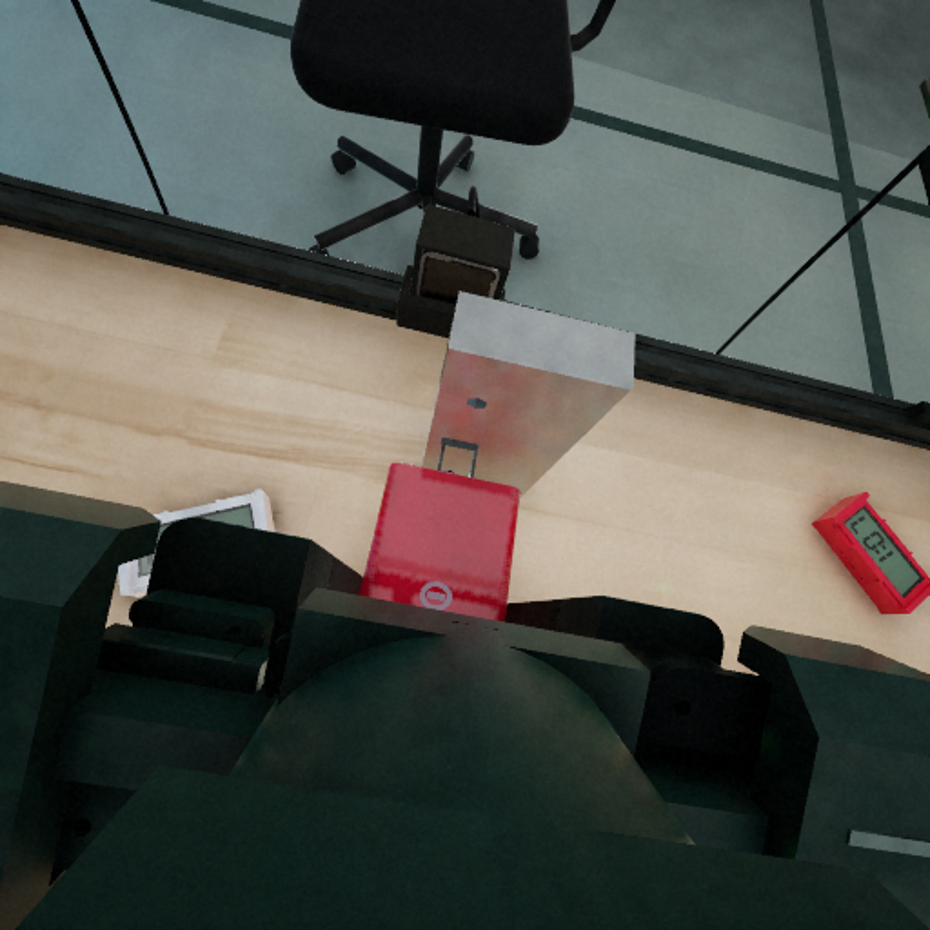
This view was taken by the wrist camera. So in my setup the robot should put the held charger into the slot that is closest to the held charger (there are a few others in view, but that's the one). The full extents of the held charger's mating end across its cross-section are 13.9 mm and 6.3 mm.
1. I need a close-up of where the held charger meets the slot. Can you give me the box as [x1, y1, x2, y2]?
[380, 410, 570, 600]
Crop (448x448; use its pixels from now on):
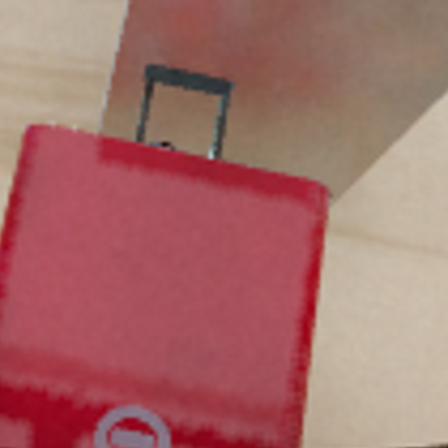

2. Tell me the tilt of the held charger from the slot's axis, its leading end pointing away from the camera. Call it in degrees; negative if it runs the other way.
2.0

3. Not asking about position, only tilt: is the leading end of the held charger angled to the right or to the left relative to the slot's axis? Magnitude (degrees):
0.4° right

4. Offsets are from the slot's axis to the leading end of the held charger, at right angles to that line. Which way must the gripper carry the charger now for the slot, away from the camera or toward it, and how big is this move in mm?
Toward the camera, 3.0 mm.

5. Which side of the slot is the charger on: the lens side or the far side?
the far side

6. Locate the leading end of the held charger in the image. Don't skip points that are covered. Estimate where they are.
(187, 90)

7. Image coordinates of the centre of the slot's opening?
(188, 80)

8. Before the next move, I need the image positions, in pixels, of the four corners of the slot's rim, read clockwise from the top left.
(147, 62), (236, 81), (228, 97), (142, 79)

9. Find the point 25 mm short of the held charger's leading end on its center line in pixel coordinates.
(161, 232)

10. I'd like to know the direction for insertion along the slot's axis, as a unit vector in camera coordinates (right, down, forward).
[0.15, -0.92, 0.36]

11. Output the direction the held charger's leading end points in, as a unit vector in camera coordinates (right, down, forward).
[0.16, -0.91, 0.39]

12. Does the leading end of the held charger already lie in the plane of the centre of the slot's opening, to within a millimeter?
yes

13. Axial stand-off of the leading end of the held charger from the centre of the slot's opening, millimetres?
0.4 mm

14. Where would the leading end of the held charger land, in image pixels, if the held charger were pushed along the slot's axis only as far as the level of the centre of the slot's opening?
(187, 87)

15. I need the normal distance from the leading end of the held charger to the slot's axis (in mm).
3.0
